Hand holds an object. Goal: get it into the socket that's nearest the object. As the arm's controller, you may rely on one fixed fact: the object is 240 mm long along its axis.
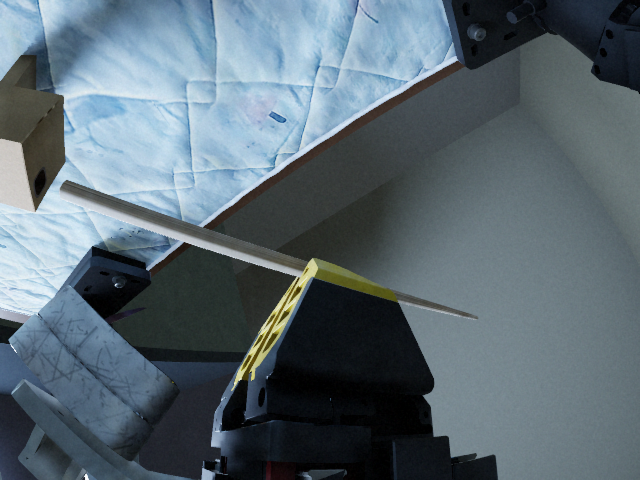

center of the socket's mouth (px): [40, 182]
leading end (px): [62, 188]
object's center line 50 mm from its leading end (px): [165, 225]
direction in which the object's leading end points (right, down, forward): [-0.88, -0.30, -0.37]
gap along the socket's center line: 0.0143 m
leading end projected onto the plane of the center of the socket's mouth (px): [36, 182]
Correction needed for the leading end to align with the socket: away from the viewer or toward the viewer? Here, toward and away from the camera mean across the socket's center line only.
away
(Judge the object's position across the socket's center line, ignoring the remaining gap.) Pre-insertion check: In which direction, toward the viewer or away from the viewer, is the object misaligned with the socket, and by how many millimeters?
Toward the viewer, 4.4 mm
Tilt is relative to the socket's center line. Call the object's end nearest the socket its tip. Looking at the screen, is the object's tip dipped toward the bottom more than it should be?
No
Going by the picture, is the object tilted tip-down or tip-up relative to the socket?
tip-up
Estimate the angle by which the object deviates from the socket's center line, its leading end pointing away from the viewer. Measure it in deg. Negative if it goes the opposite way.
3
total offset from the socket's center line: 0.0044 m
